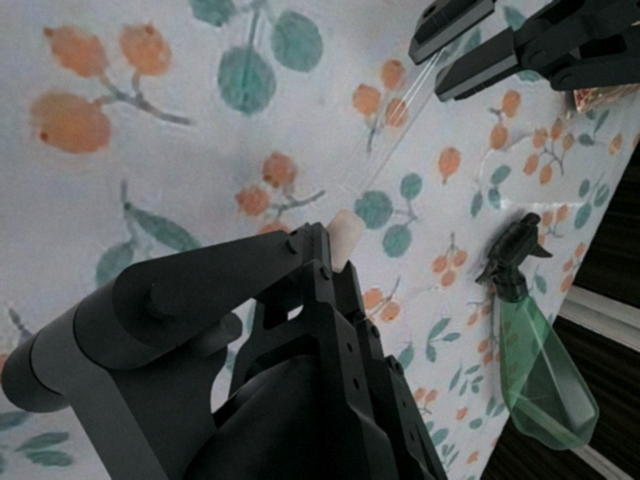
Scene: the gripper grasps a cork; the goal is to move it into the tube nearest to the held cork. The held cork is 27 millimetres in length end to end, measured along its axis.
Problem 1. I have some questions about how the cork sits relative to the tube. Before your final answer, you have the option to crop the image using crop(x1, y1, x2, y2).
crop(290, 160, 420, 290)
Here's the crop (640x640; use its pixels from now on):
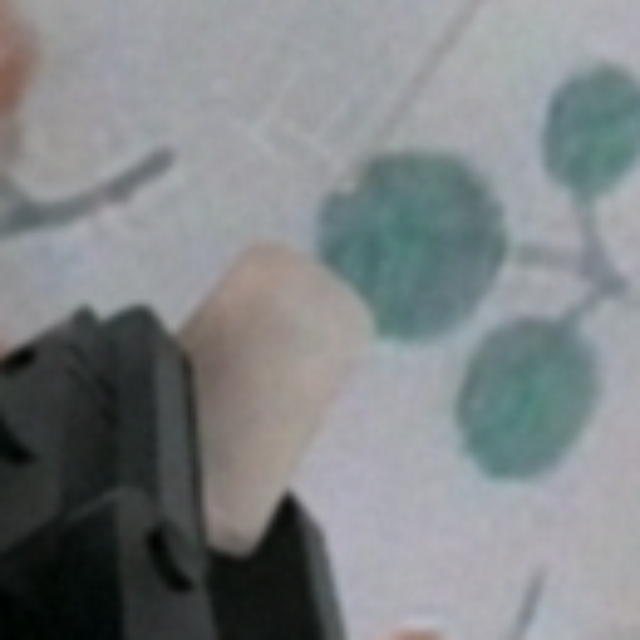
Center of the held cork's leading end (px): (309,289)
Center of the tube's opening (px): (279,144)
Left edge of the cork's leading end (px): (245,245)
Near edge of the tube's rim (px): (285,129)
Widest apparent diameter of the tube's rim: 156 px
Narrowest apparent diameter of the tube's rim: 29 px
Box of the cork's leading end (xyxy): [243, 238, 377, 338]
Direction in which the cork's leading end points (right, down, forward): [0.55, -0.79, 0.27]
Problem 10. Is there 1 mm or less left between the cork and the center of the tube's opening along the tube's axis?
No
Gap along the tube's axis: 12.7 mm
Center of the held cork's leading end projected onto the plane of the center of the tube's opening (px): (378,187)
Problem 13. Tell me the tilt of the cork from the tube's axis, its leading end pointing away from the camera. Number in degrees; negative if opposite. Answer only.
+16
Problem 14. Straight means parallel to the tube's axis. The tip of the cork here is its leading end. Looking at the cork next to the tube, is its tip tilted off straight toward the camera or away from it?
Its tip is tilted off away from the camera.
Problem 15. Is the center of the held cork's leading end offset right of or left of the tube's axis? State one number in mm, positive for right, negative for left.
+11.4
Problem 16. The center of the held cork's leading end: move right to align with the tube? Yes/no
No
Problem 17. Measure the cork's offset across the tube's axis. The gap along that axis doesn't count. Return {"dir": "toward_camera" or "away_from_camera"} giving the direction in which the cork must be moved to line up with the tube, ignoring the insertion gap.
{"dir": "away_from_camera"}
